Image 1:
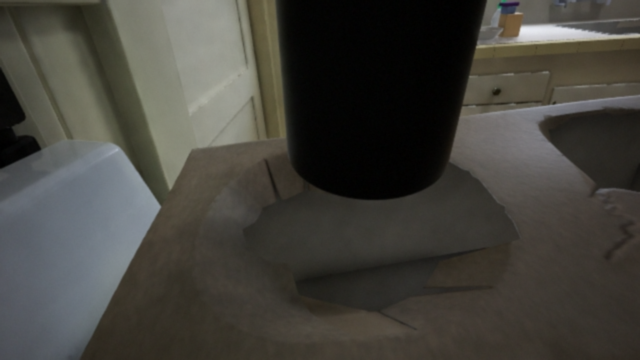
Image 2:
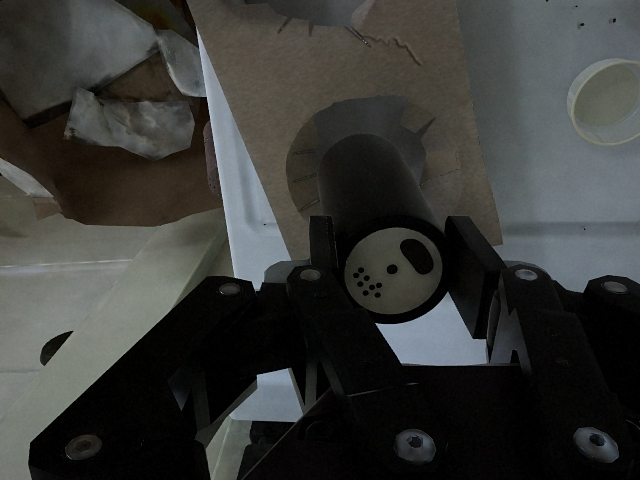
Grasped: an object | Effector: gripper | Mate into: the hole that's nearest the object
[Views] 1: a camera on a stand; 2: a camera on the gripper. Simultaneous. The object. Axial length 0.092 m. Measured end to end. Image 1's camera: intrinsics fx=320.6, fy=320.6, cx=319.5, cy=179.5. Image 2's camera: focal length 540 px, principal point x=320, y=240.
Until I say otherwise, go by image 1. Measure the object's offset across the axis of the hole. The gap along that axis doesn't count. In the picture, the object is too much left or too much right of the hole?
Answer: Too much right
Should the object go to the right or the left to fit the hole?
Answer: It should go to the left.
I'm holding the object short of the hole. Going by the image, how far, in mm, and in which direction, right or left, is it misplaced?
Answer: 5.8 mm, right
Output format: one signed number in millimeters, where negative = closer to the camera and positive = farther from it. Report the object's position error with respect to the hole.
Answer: 4.5
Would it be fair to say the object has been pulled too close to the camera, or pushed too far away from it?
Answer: pushed
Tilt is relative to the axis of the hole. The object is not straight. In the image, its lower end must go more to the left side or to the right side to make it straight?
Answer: right
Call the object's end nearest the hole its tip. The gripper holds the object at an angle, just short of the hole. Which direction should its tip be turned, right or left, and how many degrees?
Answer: Right, 3.6 degrees
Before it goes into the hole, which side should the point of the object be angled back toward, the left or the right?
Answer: It should be angled back toward the right.
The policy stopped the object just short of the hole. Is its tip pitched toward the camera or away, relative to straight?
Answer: Its tip is pitched away from the camera.
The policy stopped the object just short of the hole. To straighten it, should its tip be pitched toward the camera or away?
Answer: Its tip should be pitched toward the camera.
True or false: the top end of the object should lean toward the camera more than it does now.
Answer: False
